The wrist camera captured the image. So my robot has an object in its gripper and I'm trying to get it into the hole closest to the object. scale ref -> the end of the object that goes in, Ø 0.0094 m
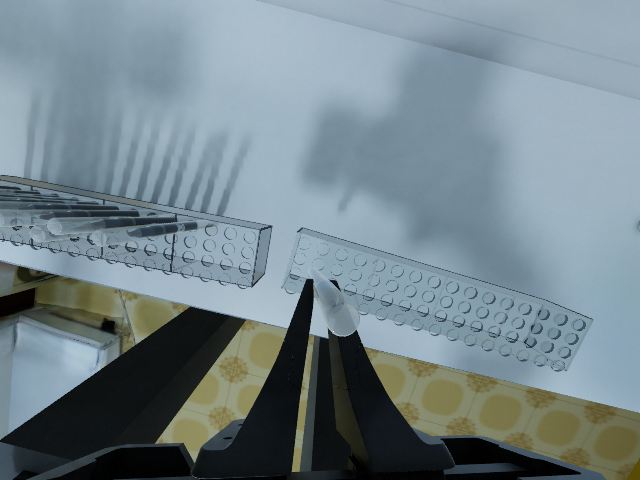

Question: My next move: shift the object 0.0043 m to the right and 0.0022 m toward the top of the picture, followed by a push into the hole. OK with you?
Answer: No. Tilt the object's rear end 7.8° to the left and 10.5° toward the bottom of the picture, pivoting on its leading end. Then make that move, and guide it straight in.
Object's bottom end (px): (312, 272)
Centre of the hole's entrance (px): (318, 264)
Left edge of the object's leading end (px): (307, 272)
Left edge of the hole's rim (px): (312, 264)
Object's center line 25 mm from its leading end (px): (314, 275)
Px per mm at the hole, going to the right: 1.0
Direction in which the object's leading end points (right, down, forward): [-0.10, 0.05, 0.99]
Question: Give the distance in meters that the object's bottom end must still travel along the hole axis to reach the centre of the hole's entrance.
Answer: Unclear from nearly end-on: probably 0.0030 to 0.0250 m. A look from the side would help.
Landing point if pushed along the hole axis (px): (313, 266)
